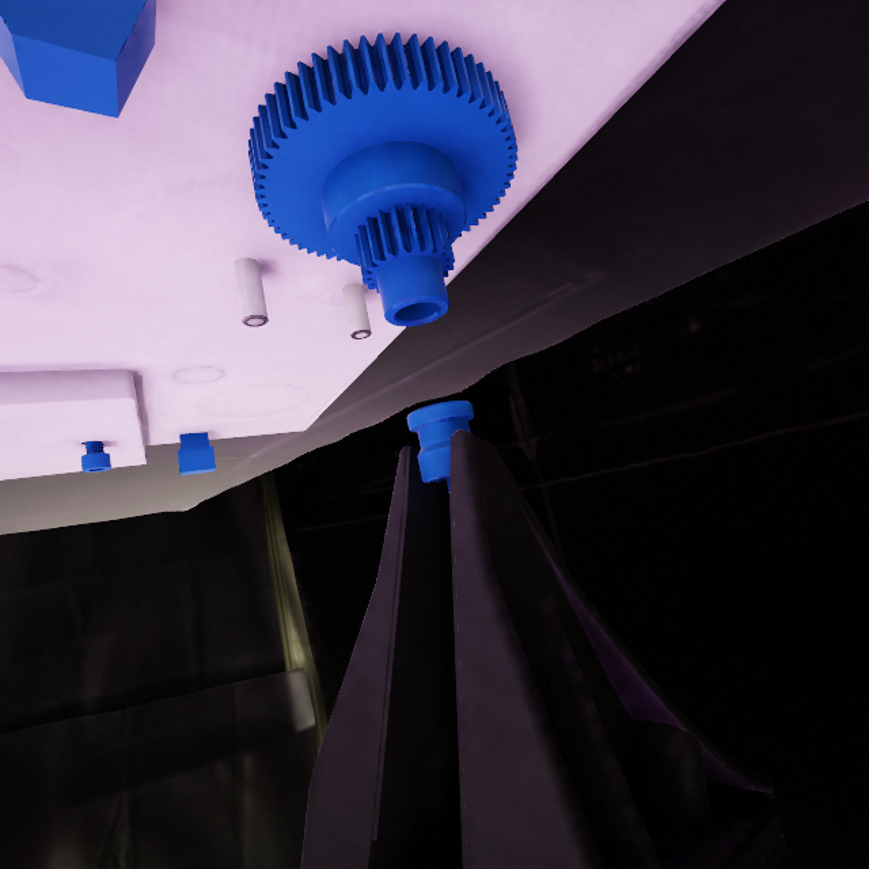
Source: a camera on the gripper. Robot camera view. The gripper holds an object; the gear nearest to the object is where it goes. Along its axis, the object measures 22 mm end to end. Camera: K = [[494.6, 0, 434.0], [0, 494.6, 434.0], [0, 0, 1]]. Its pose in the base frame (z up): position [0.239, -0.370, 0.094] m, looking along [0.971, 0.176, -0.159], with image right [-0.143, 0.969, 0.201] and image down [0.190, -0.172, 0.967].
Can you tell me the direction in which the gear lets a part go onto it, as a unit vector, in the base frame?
[0.00, 0.00, -1.00]
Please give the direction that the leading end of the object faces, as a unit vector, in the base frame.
[-0.02, -0.01, -1.00]
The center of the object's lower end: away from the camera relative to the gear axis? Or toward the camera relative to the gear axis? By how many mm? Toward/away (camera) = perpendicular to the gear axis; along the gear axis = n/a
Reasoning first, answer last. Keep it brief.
Leading end at (439, 409), gear at (417, 313)
Gap along the axis ≈ 23.4 mm
Pushed straight on, it lands at (418, 310)
Its miss has a component of 3.0 px toward the camera
Scale that way ≈ 1.78 px/mm
Offset = 3.0 / 1.78 = 1.7 mm
Answer: Toward, 1.7 mm
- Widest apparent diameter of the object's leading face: 66 px
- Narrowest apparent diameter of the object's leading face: 13 px
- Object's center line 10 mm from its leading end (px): (448, 454)
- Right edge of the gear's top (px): (450, 306)
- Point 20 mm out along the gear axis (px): (435, 396)
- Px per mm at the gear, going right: 4.4
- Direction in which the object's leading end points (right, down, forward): [-0.21, -0.97, 0.14]
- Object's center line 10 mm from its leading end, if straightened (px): (448, 453)
